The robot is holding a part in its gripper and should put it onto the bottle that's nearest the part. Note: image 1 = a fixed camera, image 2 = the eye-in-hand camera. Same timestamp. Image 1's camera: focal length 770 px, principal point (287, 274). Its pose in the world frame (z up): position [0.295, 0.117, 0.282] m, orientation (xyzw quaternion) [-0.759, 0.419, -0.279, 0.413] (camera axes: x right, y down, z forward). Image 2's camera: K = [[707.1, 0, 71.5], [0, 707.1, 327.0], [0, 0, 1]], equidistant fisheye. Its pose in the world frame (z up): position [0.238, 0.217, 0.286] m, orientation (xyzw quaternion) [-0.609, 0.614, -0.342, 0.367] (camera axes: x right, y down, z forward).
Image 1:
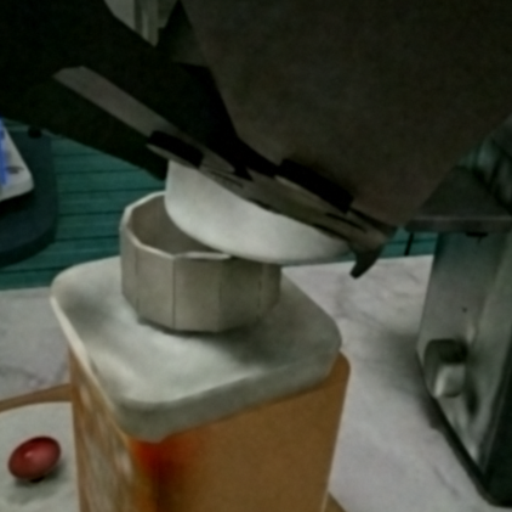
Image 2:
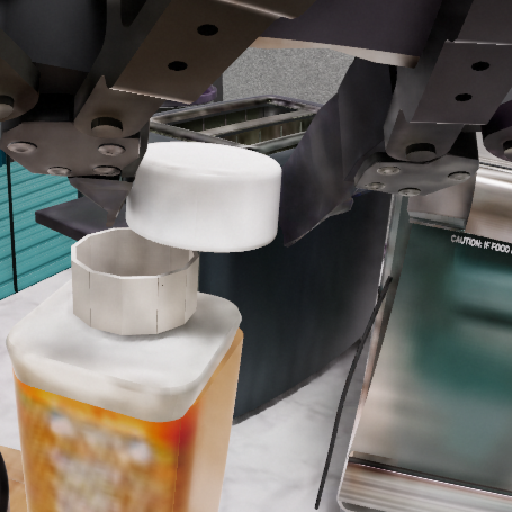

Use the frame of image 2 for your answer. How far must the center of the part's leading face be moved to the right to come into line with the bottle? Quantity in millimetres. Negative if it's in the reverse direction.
-19

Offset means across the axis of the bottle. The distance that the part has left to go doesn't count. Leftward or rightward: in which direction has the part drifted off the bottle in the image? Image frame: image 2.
Rightward

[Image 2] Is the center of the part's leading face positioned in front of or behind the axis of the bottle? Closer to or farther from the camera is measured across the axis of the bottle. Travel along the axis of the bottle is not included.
in front

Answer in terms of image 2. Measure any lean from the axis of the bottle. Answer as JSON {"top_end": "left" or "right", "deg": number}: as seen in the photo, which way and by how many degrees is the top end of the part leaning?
{"top_end": "right", "deg": 3}

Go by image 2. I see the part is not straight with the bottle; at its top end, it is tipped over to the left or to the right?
It is tipped to the right.

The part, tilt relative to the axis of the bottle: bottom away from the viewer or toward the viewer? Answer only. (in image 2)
toward

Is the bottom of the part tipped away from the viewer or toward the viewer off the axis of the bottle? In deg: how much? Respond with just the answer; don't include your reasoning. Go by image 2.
4° toward

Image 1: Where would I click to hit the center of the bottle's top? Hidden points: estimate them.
(203, 221)

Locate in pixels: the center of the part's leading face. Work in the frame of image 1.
(268, 217)

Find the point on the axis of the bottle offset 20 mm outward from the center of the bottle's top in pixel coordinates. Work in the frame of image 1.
(206, 136)

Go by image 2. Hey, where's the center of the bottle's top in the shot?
(134, 251)

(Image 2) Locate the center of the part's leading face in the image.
(201, 228)

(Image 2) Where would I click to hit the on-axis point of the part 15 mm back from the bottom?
(205, 175)

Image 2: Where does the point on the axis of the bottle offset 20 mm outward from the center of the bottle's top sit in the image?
(134, 184)

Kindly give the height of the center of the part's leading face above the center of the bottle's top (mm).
8

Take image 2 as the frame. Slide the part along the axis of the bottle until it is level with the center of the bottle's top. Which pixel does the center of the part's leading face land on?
(199, 255)

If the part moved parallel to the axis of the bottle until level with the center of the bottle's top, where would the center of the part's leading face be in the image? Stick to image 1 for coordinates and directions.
(265, 252)

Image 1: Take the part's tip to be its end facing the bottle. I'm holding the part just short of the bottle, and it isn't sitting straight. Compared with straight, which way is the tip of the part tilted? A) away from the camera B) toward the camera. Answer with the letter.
B

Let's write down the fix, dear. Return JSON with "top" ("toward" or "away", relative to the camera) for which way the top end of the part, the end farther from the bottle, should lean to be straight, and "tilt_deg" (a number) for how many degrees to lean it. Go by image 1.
{"top": "toward", "tilt_deg": 2}
